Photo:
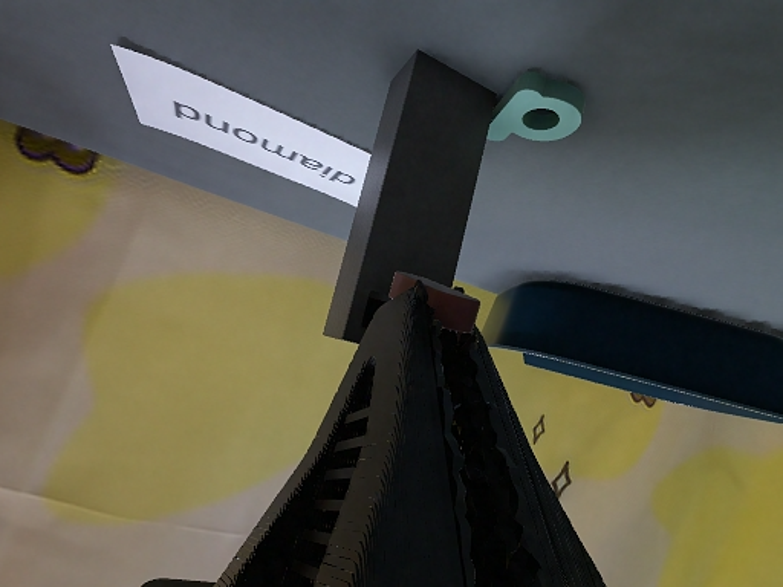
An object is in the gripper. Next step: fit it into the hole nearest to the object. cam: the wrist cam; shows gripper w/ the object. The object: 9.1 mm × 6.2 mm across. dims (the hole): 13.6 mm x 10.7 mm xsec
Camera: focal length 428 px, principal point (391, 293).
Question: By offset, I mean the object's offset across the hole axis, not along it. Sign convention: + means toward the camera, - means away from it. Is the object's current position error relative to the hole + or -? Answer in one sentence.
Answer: The error is +.
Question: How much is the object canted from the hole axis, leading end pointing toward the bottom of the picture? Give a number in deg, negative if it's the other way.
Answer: -12.7
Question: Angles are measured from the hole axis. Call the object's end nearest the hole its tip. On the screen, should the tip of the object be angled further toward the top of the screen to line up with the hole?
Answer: No
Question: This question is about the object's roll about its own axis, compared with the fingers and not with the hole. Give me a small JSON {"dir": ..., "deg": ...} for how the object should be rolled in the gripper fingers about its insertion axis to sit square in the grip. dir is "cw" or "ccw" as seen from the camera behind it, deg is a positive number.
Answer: {"dir": "cw", "deg": 7.5}
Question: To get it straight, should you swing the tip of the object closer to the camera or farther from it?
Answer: closer
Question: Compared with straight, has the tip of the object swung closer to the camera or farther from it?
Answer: farther
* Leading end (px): (404, 285)
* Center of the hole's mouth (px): (387, 314)
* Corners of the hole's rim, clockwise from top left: (370, 289), (412, 302), (403, 338), (360, 326)
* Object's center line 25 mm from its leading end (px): (452, 310)
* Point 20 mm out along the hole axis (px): (419, 316)
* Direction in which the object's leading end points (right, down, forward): [-0.33, -0.20, 0.92]
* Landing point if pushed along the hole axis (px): (372, 288)
